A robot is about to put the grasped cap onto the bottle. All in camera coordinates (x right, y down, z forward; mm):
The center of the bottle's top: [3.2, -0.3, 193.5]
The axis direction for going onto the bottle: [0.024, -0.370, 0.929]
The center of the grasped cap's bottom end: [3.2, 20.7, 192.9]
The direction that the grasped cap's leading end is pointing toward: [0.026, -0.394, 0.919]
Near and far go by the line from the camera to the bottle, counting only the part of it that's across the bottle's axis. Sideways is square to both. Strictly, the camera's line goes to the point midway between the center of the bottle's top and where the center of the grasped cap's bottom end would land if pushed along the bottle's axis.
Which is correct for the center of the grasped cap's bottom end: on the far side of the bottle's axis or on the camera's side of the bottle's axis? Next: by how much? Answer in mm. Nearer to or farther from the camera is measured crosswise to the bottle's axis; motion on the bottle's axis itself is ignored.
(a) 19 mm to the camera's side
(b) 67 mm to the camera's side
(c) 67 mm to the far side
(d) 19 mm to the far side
d

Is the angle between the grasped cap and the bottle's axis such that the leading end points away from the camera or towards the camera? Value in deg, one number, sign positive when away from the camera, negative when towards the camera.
-2

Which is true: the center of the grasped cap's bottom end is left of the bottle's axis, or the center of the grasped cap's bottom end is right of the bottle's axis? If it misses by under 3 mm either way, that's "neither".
neither
